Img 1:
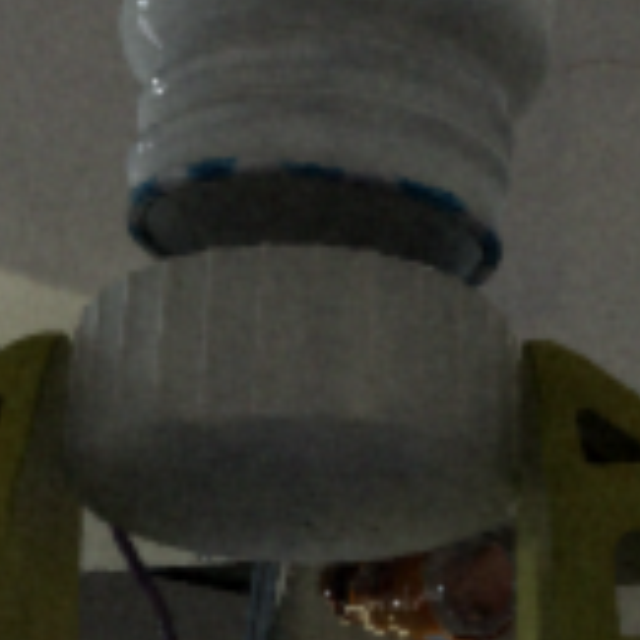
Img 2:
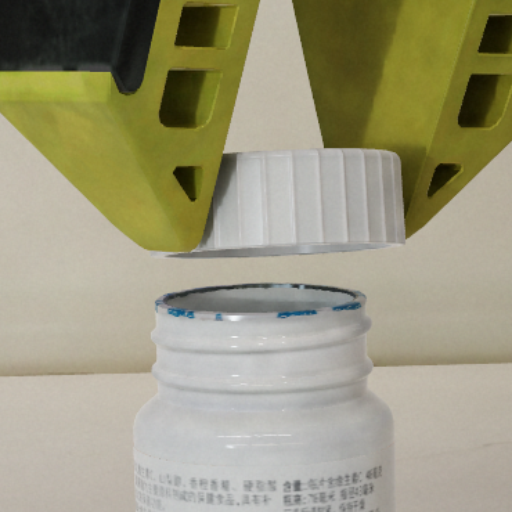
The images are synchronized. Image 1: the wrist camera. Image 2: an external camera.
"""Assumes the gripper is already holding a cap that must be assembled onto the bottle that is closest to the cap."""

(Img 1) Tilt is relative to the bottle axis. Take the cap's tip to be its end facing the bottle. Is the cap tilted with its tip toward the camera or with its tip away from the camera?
It's tilted 9° with its tip away from the camera.

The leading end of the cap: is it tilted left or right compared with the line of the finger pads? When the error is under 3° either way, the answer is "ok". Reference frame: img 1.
ok

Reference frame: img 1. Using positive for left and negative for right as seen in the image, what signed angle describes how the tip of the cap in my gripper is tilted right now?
5°

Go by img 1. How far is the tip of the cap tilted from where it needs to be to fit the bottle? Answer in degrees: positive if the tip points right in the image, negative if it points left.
-5°

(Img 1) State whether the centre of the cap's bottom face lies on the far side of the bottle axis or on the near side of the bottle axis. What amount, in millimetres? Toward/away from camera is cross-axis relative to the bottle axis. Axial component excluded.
far side, 6 mm

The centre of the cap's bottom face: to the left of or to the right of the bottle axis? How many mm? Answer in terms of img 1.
0 mm
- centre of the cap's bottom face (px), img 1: x=295, y=352
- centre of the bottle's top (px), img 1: x=312, y=250
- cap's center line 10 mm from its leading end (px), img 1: x=291, y=449
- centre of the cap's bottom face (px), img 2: x=277, y=251
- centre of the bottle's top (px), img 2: x=260, y=297
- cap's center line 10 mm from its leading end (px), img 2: x=274, y=190
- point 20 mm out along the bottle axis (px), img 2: x=257, y=178
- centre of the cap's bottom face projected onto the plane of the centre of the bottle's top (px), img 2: x=279, y=301
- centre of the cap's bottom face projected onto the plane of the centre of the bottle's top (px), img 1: x=305, y=271
